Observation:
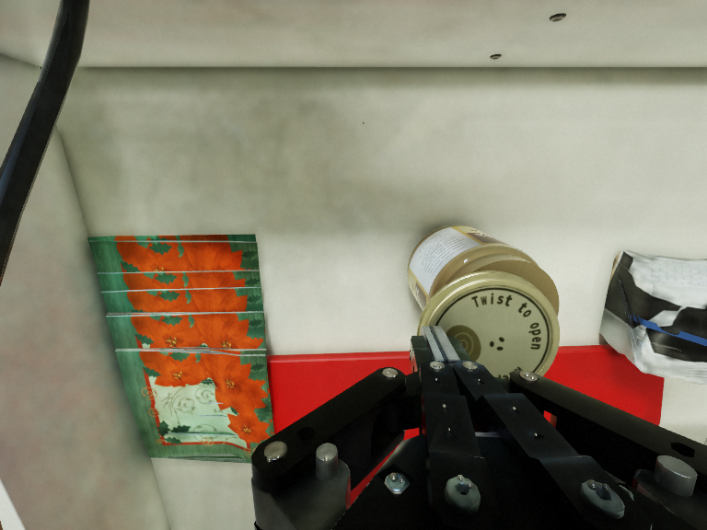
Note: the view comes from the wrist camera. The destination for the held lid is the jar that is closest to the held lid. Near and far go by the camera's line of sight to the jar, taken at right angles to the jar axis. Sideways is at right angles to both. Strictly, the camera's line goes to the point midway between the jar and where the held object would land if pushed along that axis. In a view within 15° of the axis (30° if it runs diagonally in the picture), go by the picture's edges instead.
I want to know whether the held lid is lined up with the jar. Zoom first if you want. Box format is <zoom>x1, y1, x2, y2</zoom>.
<zoom>340, 200, 610, 470</zoom>
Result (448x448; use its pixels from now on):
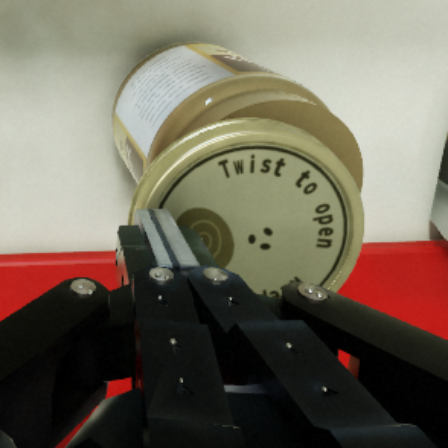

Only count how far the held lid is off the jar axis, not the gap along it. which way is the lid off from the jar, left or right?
left

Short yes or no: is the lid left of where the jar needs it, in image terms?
Yes

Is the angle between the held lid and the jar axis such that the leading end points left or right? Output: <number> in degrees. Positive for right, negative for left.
0

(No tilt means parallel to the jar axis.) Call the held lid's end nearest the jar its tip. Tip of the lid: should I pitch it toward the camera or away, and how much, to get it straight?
Toward, 7°

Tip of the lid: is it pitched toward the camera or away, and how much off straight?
Away, 7°

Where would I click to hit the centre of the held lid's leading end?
(238, 224)

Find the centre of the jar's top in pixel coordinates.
(268, 192)

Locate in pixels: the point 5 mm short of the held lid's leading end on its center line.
(244, 231)

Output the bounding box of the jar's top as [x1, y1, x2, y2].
[171, 99, 363, 274]

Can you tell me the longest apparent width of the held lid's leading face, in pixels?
229 px

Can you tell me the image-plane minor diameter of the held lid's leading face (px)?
200 px

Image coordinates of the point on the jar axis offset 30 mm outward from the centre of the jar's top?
(320, 240)

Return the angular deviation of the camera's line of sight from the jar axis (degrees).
38°

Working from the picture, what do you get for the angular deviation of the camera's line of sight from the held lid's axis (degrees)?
32°

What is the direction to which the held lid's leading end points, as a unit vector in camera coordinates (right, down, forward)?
[0.04, -0.23, 0.97]

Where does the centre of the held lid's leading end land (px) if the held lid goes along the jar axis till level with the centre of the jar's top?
(228, 212)

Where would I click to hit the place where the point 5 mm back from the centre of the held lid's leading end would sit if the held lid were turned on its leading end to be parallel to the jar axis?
(245, 232)

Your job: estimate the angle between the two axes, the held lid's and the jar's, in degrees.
7°
